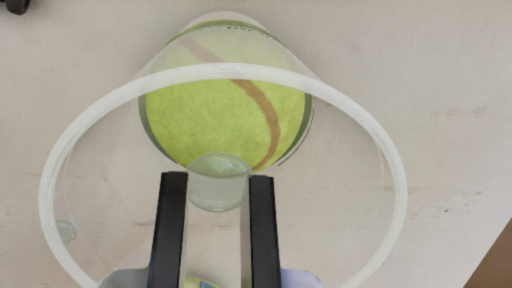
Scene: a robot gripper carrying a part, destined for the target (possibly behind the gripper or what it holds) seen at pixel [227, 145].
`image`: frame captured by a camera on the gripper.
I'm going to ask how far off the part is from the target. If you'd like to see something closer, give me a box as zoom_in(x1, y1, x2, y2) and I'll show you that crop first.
zoom_in(140, 70, 310, 240)
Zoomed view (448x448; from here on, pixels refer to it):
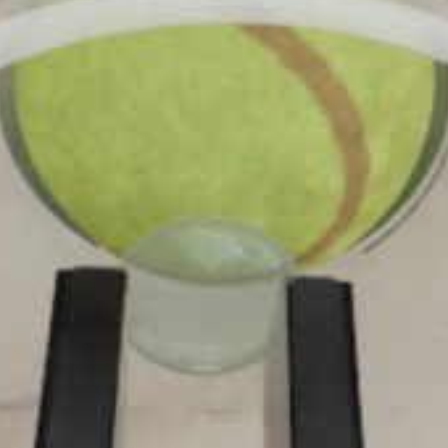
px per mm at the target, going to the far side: 6.2
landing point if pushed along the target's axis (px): (207, 170)
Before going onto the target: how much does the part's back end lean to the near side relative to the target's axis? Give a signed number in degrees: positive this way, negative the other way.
+1
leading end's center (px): (207, 281)
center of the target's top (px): (231, 200)
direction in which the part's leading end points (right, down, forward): [-0.08, -0.57, 0.82]
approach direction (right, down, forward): [-0.08, -0.57, 0.81]
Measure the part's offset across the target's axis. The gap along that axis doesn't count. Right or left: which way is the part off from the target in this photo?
It's off to the left.
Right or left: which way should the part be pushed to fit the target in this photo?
It should be pushed to the right.
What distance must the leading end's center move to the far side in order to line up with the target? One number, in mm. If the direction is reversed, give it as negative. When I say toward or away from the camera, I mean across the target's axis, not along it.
+5
